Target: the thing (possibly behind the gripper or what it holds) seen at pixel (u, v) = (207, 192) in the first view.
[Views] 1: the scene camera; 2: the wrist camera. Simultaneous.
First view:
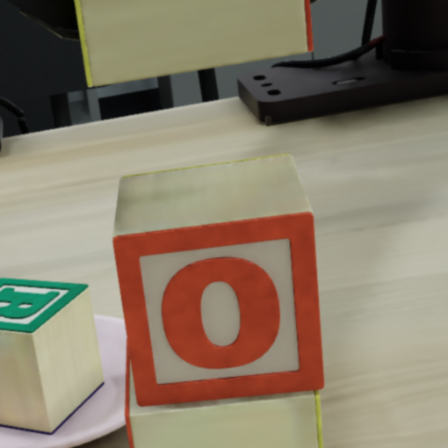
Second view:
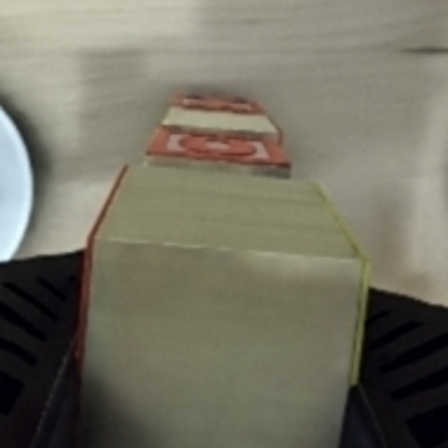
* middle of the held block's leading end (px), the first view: [196, 53]
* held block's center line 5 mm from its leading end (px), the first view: [192, 18]
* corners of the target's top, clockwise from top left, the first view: [119, 175], [292, 152], [314, 212], [110, 238]
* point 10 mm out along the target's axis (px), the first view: [200, 130]
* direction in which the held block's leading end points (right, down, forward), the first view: [0.18, 0.91, 0.38]
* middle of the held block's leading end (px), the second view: [211, 262]
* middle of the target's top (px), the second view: [211, 233]
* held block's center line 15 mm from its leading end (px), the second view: [213, 312]
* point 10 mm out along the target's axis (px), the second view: [212, 252]
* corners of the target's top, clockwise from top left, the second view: [145, 150], [293, 163], [278, 316], [130, 302]
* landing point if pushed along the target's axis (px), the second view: [210, 217]
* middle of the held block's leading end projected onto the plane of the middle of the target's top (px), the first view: [212, 198]

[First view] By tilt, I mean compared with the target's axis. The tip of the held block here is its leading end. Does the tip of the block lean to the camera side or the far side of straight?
It leans to the camera side, by 3°.

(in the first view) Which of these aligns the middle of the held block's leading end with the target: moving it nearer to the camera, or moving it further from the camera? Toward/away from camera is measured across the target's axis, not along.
further

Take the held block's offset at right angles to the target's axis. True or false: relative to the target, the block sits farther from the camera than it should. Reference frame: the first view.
False

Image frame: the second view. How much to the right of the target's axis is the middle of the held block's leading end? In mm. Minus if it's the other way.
-0.2

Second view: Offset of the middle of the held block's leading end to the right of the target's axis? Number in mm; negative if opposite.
-0.2
